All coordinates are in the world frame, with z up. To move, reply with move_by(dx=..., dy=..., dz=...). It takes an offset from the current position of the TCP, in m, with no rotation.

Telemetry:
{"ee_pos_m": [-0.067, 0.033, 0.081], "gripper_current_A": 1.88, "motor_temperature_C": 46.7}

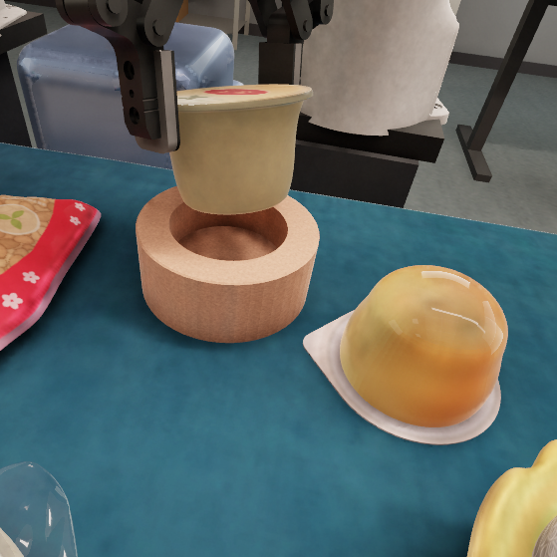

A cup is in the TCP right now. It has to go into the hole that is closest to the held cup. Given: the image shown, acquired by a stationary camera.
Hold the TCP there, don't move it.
move_by(dx=0.000, dy=0.000, dz=0.000)
